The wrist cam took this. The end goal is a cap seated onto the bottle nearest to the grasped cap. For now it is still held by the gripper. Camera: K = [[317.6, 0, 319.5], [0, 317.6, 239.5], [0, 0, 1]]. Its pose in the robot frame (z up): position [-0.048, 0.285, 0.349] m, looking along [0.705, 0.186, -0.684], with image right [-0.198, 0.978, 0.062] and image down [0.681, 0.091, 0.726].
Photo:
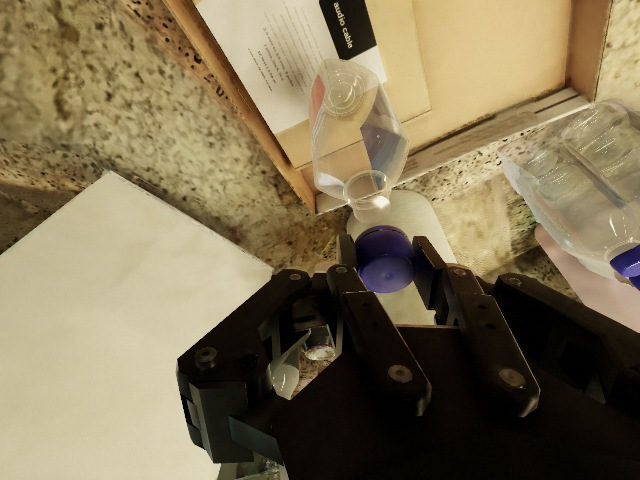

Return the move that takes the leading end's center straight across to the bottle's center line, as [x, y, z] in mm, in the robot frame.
[2.9, 2.0, 0.0]
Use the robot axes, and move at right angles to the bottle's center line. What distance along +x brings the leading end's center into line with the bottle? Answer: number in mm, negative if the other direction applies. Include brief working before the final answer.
Move right ≈ 0.4 mm, along [-0.49, 0.87, 0.00]
Move to the far side ≈ 3.5 mm, along [0.87, 0.49, 0.00]
x: 0.4 × -0.49 + 3.5 × 0.87 = 2.8 mm
=> 2.8
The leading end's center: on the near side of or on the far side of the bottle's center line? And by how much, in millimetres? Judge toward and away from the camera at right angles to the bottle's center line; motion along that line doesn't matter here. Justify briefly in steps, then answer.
Leading end at [381, 246], bottle at [372, 210]
Gap along the axis ≈ 32.8 mm
Pushed straight on, it lands at [370, 206]
Its miss has a component of 4.2 px to the near side
Scale that way ≈ 1.2 px/mm
Offset = 4.2 / 1.2 = 3.5 mm
=> 3.5 mm to the near side
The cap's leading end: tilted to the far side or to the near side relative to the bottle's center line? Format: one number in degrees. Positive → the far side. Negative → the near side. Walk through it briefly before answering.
If it were straight, the cap would be seen about 50° from end-on
It's seen about 42° from end-on
Its back end leans 50 - 42 = 8° to the near side, so its leading end points to the far side
=> 8
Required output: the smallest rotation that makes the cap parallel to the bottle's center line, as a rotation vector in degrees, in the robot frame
[-5, 6, 0]
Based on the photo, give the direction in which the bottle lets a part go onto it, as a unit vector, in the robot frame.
[0.00, 0.00, -1.00]
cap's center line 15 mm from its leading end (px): [385, 265]
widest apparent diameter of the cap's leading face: 57 px
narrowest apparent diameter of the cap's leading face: 41 px
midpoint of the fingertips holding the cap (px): [381, 250]
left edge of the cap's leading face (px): [353, 252]
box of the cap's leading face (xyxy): [353, 224, 409, 265]
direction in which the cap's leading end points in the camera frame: [0.01, -0.65, 0.76]
